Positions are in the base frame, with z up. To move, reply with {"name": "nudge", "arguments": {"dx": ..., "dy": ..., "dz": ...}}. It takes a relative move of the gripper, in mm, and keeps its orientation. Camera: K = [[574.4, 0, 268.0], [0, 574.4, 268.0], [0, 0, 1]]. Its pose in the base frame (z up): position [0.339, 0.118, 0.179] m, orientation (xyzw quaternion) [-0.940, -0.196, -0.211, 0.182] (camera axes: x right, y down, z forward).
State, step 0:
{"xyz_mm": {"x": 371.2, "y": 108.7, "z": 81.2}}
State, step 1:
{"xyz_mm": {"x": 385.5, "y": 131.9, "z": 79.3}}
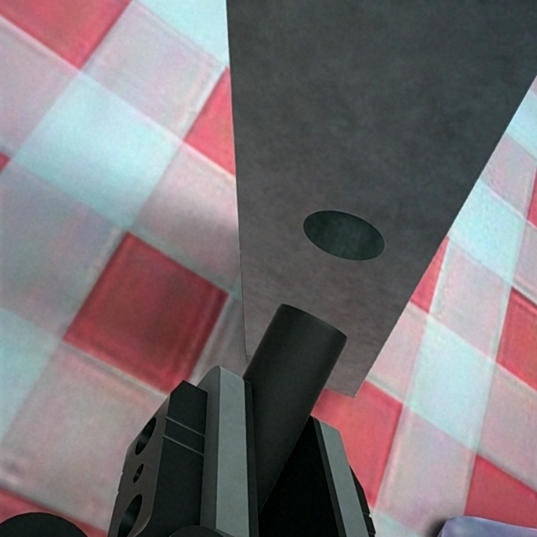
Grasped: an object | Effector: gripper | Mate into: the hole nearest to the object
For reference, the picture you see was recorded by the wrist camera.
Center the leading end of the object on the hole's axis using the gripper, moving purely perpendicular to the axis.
{"name": "nudge", "arguments": {"dx": -4.5, "dy": 0.3, "dz": 9.2}}
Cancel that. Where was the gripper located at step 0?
{"x": 371.2, "y": 108.7, "z": 81.2}
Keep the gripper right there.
{"name": "nudge", "arguments": {"dx": 0.0, "dy": 0.0, "dz": 0.0}}
